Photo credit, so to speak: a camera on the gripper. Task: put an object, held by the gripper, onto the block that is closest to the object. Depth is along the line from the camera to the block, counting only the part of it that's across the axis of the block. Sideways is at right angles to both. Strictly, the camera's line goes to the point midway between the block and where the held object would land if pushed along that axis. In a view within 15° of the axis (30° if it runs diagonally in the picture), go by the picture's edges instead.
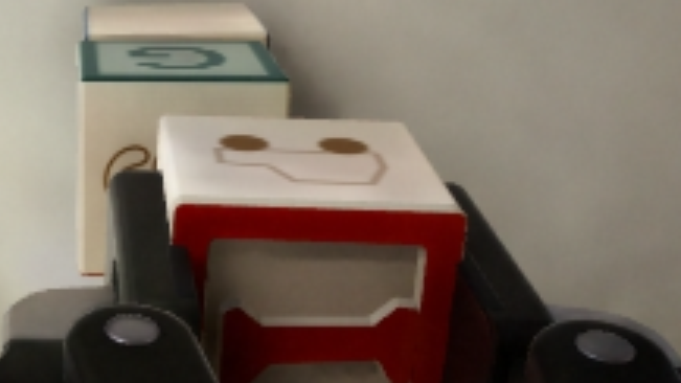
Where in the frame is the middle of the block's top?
(183, 180)
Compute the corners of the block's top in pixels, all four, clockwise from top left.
(78, 77), (293, 78), (284, 281), (77, 278)
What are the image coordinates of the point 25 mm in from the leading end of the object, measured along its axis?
(302, 318)
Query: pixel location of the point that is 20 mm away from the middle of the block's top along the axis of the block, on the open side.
(195, 224)
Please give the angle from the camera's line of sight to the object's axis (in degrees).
24°
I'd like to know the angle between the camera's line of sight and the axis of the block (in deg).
17°
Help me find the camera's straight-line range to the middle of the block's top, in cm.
20.5 cm
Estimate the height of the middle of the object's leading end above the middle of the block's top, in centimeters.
2.50 cm
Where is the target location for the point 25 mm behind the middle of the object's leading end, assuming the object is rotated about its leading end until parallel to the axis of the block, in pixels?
(305, 302)
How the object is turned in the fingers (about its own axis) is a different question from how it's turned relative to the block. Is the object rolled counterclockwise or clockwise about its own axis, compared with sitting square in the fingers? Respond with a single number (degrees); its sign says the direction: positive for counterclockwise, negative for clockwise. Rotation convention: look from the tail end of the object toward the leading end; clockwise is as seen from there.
+1
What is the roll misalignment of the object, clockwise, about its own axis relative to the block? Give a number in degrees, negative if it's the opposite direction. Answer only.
+1
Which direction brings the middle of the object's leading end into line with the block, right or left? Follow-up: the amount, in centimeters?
Left, 0.90 cm
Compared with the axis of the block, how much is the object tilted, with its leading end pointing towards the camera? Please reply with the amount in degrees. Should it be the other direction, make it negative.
+4
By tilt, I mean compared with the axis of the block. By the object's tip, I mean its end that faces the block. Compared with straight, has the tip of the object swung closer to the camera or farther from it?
closer
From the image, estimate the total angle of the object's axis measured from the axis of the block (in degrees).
4°
